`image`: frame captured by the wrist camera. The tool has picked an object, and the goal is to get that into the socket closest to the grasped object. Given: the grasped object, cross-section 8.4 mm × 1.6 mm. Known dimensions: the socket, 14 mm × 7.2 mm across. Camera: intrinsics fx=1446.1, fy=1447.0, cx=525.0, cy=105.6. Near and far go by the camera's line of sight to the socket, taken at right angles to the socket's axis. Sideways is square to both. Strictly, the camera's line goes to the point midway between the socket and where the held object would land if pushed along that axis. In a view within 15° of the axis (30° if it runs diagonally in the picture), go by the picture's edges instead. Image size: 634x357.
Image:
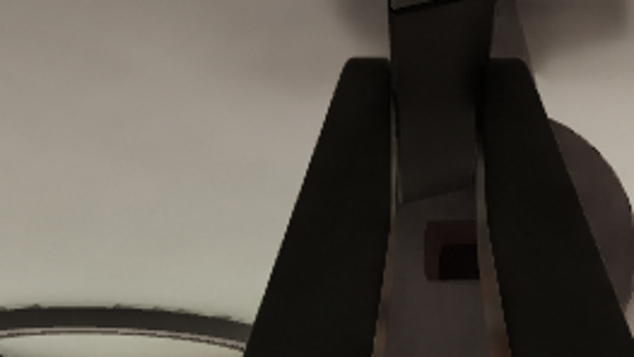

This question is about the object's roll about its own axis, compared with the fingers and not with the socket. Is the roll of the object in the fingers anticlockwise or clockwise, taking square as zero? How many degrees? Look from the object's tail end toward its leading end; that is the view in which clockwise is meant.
anticlockwise, 13°
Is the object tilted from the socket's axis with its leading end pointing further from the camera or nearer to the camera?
further
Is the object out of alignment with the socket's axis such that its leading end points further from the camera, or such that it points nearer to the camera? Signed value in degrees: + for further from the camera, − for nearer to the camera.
+7
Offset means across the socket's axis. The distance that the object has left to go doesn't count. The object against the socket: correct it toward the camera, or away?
toward the camera
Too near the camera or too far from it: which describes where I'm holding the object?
Too far from it.
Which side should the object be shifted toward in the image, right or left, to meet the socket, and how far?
Right, 1.9 mm
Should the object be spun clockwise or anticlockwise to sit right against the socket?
clockwise
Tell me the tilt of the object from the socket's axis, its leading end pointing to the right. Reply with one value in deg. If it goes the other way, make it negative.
-7
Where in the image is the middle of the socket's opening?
(483, 249)
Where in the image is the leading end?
(434, 190)
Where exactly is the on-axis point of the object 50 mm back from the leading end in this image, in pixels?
(442, 39)
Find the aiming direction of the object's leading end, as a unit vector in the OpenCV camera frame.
[-0.07, 0.30, 0.95]
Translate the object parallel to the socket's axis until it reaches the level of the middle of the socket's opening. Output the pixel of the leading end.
(441, 202)
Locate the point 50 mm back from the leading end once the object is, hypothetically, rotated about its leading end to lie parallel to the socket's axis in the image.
(338, 13)
